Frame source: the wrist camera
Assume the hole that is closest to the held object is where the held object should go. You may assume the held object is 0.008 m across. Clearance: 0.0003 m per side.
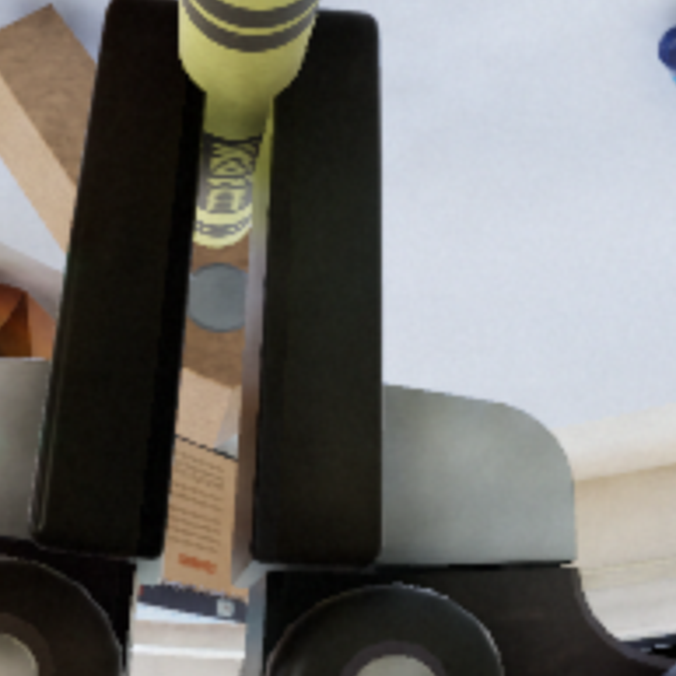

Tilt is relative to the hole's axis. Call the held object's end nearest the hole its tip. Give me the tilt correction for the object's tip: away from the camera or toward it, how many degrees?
Toward the camera, 13°
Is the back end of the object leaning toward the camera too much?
Yes
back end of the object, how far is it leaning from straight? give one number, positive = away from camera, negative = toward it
-13°
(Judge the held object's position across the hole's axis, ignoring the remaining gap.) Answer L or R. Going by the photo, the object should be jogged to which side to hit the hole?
R
